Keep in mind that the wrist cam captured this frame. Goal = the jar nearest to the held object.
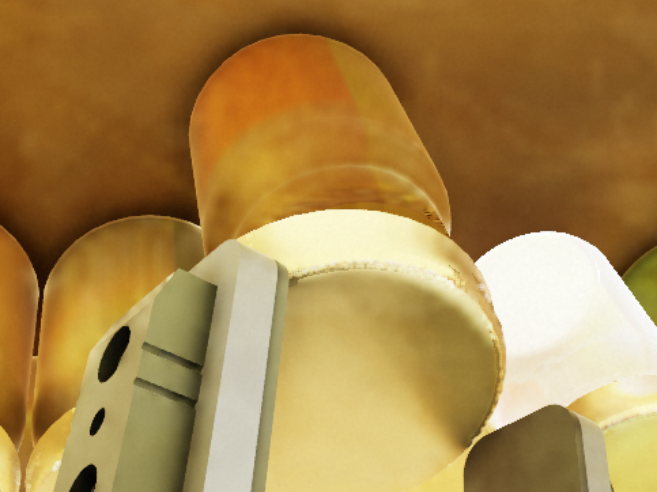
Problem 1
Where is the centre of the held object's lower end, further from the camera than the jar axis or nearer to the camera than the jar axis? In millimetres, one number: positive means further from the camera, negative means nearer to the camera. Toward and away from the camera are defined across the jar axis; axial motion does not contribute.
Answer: -17.0
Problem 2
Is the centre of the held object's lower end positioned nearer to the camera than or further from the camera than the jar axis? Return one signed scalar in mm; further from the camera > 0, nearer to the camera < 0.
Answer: -17.0
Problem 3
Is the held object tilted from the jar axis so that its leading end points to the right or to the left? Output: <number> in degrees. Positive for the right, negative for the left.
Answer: 1
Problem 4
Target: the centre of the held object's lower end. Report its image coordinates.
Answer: (329, 351)
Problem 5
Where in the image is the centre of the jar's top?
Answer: (352, 302)
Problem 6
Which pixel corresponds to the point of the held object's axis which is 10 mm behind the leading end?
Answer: (340, 397)
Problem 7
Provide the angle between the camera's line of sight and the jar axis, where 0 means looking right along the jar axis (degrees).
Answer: 39 deg
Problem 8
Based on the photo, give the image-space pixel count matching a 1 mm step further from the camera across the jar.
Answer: 4.2
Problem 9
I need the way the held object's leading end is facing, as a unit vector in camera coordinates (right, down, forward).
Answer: [-0.24, -0.54, 0.81]
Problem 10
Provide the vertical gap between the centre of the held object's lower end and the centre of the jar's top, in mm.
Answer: 30.4 mm
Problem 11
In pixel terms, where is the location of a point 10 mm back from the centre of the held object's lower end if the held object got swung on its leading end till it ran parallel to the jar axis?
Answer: (341, 397)
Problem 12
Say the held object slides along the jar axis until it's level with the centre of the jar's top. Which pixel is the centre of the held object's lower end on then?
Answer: (297, 240)
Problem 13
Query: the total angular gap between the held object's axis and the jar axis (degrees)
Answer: 1 deg
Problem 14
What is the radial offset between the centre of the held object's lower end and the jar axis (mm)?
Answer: 18.1 mm
